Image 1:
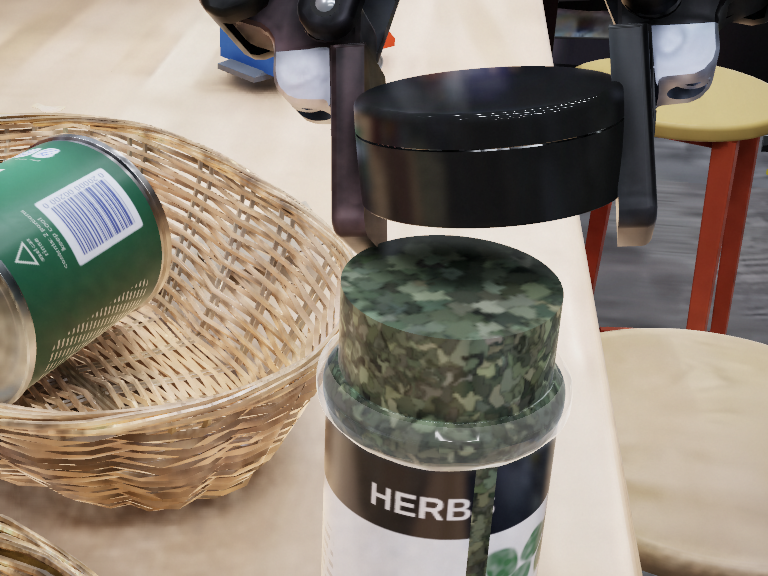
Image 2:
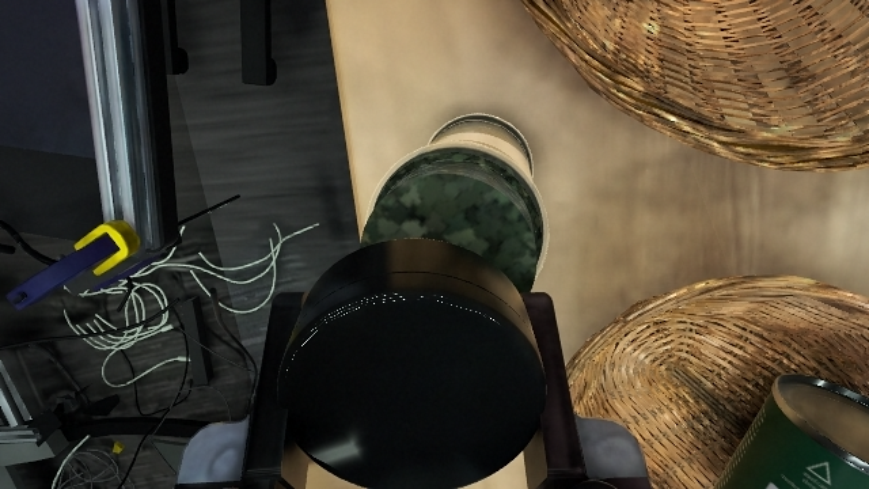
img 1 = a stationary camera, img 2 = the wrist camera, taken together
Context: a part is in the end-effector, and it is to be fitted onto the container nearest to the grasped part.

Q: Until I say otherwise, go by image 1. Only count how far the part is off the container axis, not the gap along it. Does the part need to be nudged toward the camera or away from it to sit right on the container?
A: Toward it
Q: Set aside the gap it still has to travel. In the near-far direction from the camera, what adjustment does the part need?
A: Move it nearer the camera.
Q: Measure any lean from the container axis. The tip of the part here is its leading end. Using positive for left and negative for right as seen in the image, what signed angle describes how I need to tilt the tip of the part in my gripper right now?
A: 8°
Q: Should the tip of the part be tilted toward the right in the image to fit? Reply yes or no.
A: no
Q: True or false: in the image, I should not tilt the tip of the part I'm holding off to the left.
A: False
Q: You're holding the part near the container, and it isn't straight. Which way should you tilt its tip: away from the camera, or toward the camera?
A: away
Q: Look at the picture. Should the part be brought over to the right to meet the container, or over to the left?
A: left
